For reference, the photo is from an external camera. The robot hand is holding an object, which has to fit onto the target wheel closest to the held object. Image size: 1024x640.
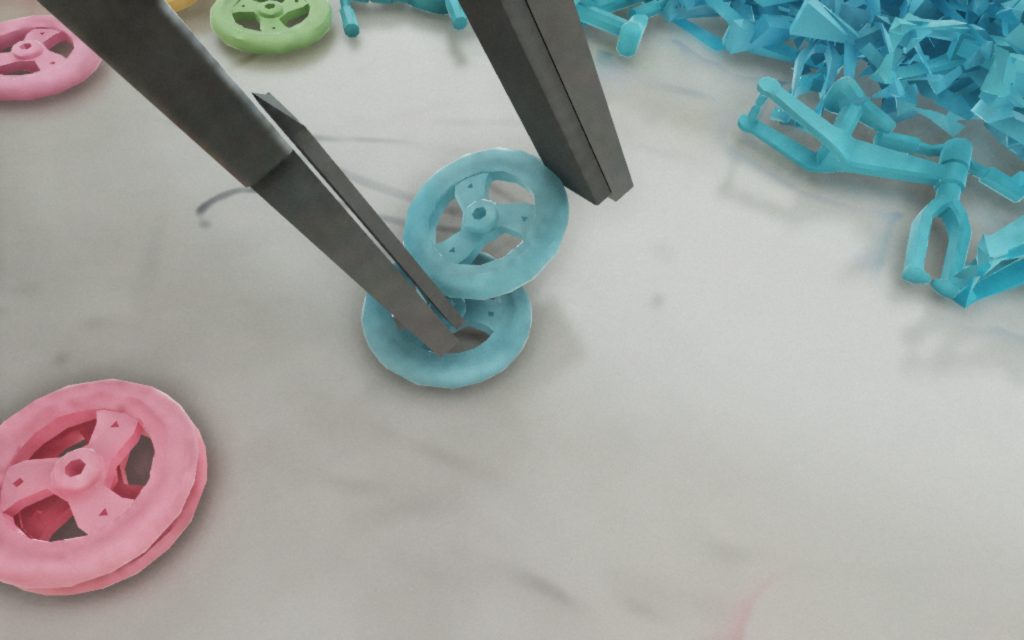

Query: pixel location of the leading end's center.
(488, 228)
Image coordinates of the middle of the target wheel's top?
(447, 304)
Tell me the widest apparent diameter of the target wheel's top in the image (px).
167
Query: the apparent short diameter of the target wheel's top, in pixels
132
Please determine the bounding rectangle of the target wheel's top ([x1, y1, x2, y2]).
[363, 242, 530, 375]
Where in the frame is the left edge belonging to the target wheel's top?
(361, 303)
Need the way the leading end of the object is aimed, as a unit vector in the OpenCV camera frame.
[0.29, 0.43, 0.86]
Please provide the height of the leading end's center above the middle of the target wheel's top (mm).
7.5
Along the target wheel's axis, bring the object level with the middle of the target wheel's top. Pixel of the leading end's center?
(487, 256)
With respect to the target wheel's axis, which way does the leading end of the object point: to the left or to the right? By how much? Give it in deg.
20° right
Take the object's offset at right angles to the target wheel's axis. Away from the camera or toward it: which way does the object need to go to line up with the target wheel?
toward
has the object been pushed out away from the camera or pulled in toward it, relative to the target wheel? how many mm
pushed out away from the camera, 11.5 mm
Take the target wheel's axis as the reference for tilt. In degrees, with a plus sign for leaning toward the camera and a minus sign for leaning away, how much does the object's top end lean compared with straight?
+9°
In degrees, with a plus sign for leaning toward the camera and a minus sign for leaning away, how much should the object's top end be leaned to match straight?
-9°
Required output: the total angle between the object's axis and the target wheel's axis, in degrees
22
